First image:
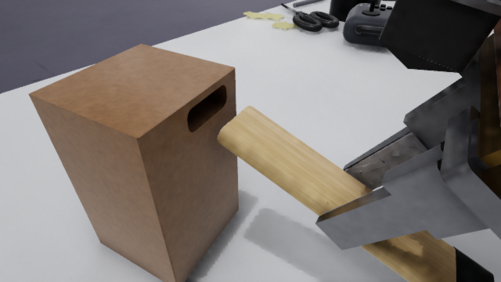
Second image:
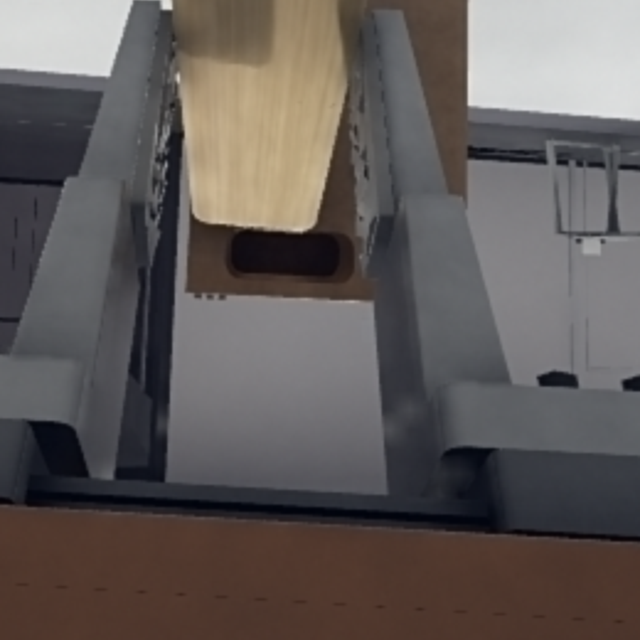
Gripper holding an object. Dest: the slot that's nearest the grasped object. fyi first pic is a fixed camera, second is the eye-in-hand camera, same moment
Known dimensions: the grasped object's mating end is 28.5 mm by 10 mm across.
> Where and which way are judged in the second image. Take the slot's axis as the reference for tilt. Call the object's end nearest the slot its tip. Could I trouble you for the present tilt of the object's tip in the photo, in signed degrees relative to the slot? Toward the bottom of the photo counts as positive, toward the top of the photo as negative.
+21°
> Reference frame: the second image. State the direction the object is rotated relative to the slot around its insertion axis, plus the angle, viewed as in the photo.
clockwise, 2°
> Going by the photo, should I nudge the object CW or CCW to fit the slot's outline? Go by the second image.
Nudge it 2° CCW.
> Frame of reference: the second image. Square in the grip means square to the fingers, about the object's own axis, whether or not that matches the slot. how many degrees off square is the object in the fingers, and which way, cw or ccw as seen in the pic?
2° cw
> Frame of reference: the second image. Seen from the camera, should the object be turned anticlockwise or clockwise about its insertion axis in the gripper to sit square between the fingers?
Anticlockwise
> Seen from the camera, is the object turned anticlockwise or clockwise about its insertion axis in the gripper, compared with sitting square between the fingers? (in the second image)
Clockwise
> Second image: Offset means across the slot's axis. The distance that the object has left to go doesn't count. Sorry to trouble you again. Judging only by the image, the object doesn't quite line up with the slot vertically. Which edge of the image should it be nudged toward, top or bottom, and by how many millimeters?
Bottom, 10.7 mm
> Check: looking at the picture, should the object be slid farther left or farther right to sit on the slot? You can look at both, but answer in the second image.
Farther right
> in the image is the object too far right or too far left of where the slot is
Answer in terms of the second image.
too far left
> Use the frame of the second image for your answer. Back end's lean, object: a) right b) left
a
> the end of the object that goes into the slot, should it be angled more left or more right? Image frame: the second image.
right
